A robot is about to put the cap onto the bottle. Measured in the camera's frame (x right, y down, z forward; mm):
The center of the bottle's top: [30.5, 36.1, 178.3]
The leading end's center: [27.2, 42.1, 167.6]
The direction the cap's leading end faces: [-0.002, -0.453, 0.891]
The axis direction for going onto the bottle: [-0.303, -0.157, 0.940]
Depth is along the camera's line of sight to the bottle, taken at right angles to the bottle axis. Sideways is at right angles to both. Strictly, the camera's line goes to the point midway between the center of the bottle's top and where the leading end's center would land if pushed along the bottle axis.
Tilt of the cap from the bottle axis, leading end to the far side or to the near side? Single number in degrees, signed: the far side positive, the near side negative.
1

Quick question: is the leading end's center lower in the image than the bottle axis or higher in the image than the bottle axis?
Lower

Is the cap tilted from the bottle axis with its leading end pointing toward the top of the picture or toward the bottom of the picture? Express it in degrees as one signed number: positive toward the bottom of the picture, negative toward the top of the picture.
-25

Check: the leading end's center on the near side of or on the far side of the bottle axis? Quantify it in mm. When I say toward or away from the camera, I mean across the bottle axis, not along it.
2 mm to the near side
